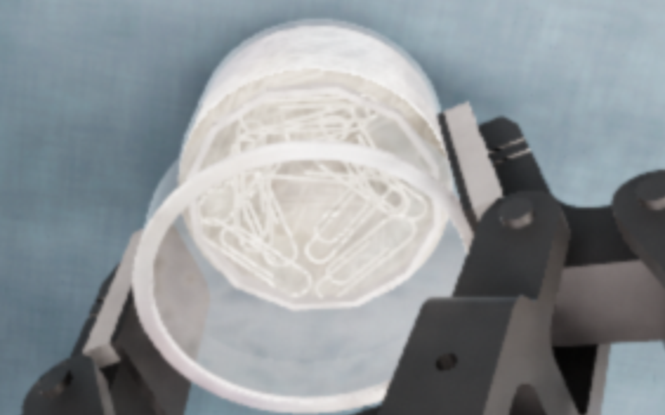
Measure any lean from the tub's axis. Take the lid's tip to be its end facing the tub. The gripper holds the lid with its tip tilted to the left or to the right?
The tip is tilted to the left.
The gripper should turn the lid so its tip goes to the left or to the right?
So the tip goes to the right.
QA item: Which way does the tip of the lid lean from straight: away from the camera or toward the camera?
The tip leans 5.9° toward the camera.
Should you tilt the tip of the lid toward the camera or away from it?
away
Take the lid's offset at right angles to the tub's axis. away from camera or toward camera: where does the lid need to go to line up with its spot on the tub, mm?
away from camera, 3 mm
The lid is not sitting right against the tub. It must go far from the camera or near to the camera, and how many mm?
Far from the camera, by 3 mm.
